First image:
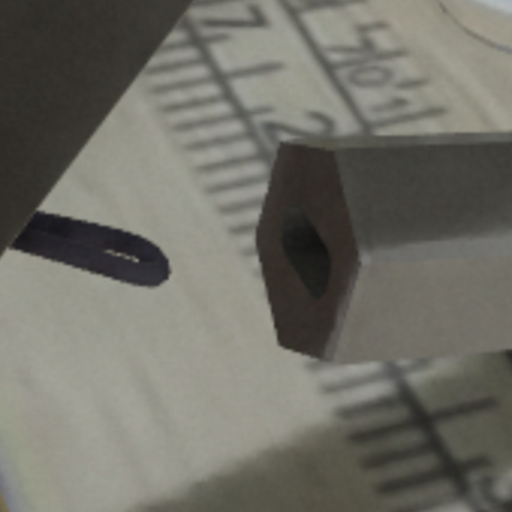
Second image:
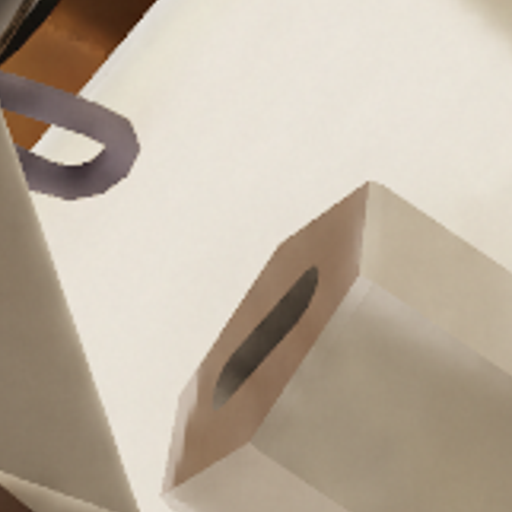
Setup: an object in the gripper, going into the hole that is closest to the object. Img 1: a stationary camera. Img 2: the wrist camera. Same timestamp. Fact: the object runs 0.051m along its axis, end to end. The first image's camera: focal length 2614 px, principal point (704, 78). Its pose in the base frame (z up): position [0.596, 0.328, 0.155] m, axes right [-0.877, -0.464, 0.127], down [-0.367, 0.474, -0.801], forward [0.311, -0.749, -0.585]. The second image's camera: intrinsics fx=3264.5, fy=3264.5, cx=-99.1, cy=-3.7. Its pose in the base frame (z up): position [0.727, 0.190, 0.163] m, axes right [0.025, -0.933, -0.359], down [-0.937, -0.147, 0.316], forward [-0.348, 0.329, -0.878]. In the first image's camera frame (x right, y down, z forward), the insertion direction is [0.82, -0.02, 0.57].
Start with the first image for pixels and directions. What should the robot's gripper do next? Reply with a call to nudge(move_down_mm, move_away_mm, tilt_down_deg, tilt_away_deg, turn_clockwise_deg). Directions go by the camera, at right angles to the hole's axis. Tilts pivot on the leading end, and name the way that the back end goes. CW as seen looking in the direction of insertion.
nudge(-0.5, -2.7, 15, 14, 0)
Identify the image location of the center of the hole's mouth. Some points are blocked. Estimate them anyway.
(305, 250)
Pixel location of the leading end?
(166, 266)
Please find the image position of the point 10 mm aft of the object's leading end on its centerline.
(36, 232)
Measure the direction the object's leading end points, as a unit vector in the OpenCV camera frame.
[0.65, 0.26, 0.71]
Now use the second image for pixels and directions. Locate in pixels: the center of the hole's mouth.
(264, 337)
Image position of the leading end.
(128, 171)
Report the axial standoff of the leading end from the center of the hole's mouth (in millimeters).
8.5 mm
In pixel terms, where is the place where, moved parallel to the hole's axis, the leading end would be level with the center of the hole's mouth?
(294, 283)
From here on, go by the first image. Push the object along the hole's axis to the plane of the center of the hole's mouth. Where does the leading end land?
(288, 259)
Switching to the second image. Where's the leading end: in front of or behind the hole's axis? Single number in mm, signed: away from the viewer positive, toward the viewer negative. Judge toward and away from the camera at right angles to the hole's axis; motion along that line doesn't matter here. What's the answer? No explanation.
1.0
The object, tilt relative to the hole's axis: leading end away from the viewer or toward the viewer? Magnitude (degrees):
away, 18°
